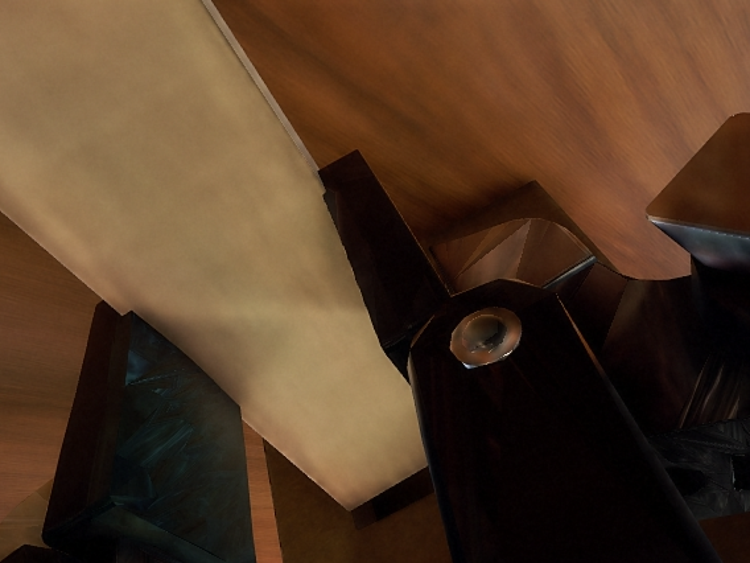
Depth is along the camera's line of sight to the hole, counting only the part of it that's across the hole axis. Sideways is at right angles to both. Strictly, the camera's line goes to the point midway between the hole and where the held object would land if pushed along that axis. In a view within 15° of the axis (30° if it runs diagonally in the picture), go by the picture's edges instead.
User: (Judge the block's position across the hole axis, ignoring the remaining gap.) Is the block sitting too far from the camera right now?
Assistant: Yes
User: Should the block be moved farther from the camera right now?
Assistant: No
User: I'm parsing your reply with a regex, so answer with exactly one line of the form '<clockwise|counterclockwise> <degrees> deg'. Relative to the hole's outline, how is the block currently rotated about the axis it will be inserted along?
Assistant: counterclockwise 3 deg
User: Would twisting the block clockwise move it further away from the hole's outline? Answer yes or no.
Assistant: No
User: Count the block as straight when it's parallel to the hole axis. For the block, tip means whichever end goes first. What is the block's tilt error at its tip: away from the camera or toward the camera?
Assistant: The tip is off by 9° toward the camera.
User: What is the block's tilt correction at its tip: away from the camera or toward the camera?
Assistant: The tip needs 9° away from the camera.
